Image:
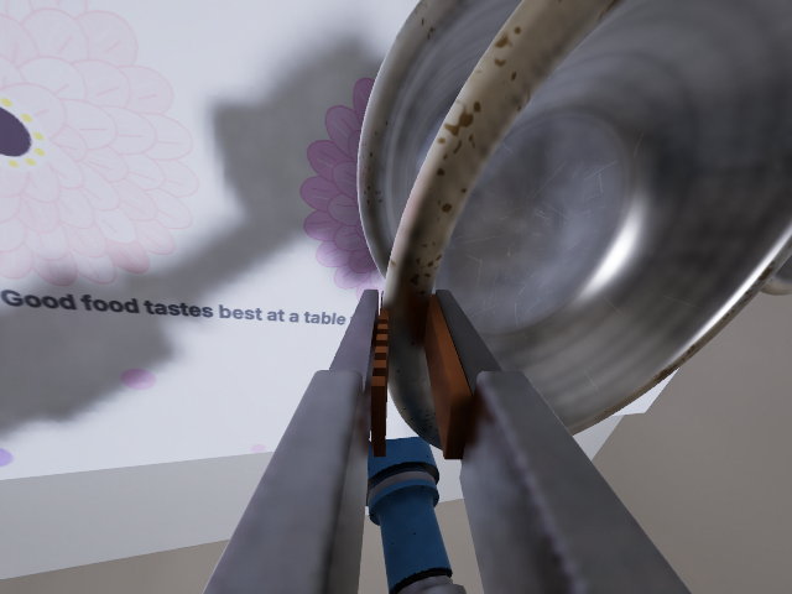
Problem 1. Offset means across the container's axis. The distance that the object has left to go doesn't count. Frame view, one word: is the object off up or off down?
down

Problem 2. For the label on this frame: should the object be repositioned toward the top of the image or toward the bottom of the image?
Top

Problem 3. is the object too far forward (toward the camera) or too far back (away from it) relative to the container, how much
too far forward, 1.9 mm

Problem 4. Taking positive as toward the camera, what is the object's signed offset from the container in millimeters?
+1.9 mm

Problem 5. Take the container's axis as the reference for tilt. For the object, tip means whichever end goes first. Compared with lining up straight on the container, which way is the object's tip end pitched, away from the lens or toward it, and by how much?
Toward the lens, 7°

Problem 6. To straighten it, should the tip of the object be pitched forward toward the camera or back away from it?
The tip should be pitched back away from the camera.

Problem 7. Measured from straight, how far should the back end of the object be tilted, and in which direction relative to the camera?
7°, toward the camera

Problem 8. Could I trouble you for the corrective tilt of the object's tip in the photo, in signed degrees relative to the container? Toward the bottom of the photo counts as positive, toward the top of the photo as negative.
+2°
